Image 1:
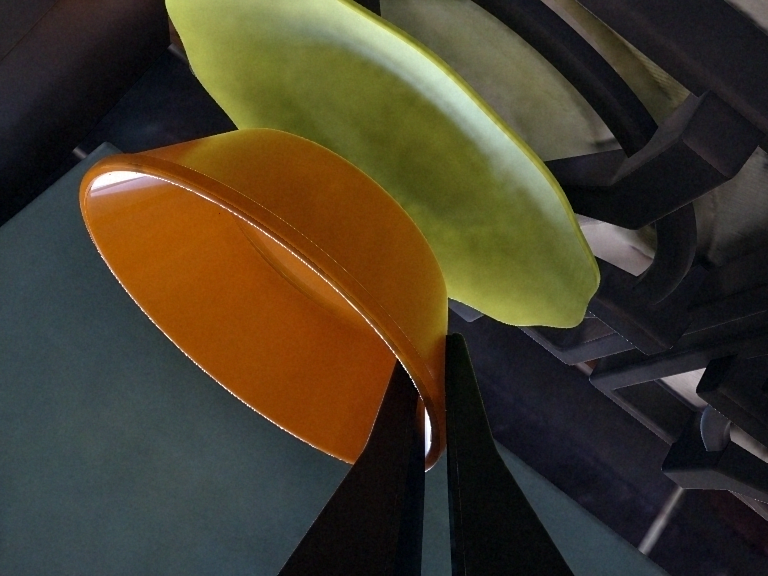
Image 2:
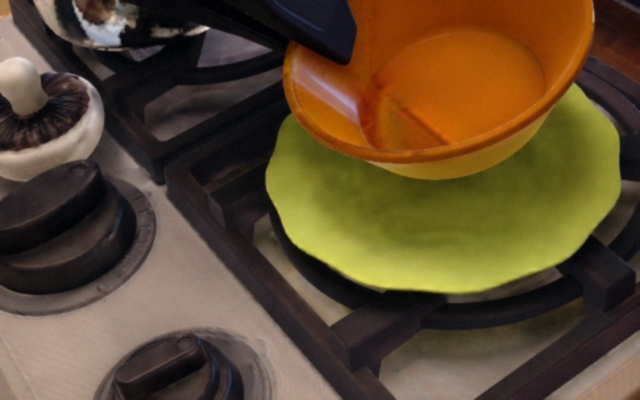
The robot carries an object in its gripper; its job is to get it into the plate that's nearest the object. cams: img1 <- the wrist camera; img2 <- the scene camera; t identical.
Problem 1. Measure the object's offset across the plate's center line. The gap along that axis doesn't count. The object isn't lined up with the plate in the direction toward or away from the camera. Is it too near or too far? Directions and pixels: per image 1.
Too far
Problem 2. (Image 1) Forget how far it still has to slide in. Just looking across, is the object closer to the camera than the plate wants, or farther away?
farther away
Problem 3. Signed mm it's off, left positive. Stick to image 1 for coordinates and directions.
-3 mm
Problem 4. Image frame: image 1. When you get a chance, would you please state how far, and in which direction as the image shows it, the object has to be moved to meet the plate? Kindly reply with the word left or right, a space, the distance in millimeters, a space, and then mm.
left 3 mm
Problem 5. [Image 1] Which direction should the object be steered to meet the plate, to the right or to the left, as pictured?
It should be steered to the left.
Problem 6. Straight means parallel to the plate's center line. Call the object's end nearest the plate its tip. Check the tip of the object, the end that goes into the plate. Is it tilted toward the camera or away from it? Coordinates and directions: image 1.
Away from it
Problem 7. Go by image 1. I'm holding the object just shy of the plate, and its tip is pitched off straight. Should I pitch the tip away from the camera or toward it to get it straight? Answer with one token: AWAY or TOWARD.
TOWARD
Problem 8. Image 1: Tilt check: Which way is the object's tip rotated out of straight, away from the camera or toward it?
The tip is rotated 11° away from the camera.
